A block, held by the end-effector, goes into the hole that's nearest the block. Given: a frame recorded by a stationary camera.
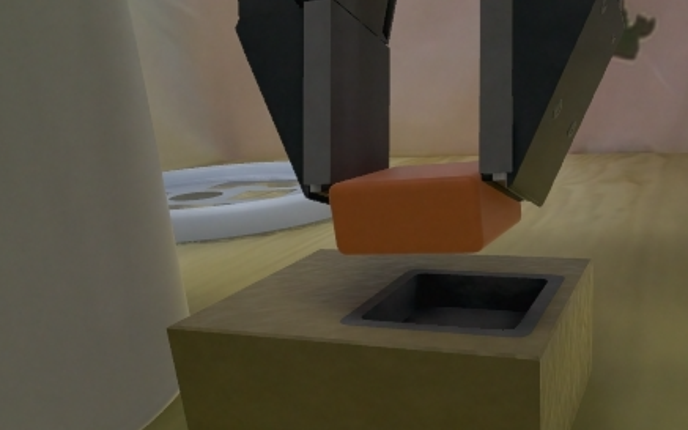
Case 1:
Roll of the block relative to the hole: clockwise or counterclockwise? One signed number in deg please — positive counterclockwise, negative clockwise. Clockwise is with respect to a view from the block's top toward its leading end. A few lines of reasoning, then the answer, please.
Across its leading end, its midline runs from [370, 241] to [504, 237]
Matched to the hole, that would run from [369, 241] to [504, 237]
So it's rolled about 1° clockwise
Answer: -1
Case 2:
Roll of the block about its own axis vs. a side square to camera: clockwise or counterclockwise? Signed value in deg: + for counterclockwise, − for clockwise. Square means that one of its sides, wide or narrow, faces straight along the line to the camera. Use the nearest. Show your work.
Across its leading end, its midline runs from [370, 241] to [504, 237]
Square to the camera, that would run from [362, 247] to [506, 231]
So it's rolled about 23° clockwise
Answer: -23
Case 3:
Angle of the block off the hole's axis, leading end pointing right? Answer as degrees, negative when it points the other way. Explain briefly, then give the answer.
Leading end at [434, 239]
10 mm back along its center line: [429, 192]
If it were straight, that would be at [431, 192]
The difference has a component of 2.0 px left
At about 4.82 px/mm, that's 2.0 / 4.82 = 0.4 mm
Its top leans asin(0.4 / 10) = 2° that way, so its leading end points right
Answer: +2
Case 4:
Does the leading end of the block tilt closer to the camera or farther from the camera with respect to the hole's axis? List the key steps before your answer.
If it were straight, the block would be seen about 76° from end-on
It's seen about 79° from end-on
Its top leans 79 - 76 = 3° farther from the camera, so its leading end points closer to the camera
Answer: Closer
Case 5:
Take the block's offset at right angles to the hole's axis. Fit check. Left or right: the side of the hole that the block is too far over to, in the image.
Left
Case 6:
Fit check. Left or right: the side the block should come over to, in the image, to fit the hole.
Right
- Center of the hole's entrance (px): [459, 297]
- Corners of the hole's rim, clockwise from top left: [357, 319], [417, 272], [550, 278], [514, 330]
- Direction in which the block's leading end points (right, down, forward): [0.10, 0.95, 0.30]
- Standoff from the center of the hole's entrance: 14.0 mm
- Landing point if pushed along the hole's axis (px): [439, 301]
